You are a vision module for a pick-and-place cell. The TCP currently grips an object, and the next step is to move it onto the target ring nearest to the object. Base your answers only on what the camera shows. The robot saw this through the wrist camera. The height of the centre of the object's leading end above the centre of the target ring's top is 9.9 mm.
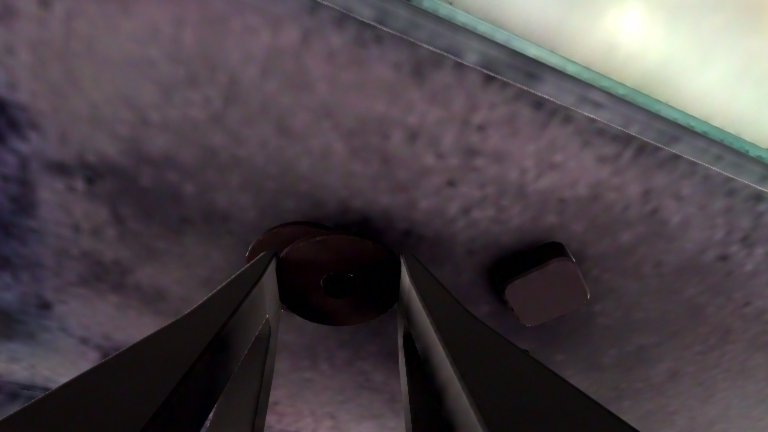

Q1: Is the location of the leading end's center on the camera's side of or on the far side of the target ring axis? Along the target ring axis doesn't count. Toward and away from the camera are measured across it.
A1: camera's side
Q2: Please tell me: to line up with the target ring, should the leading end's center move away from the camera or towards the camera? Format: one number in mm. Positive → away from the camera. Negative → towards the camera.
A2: 7.8
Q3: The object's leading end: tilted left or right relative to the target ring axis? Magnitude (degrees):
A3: 0 degrees
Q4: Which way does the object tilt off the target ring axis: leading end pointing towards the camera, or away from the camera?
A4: towards
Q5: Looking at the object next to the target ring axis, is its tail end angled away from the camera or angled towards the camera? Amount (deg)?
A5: away, 5 degrees
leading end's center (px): (339, 278)
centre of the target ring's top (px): (304, 273)
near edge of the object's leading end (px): (345, 229)
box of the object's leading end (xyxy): [274, 229, 404, 319]
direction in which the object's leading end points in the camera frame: [-0.04, -0.63, 0.78]
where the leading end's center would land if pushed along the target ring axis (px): (340, 251)
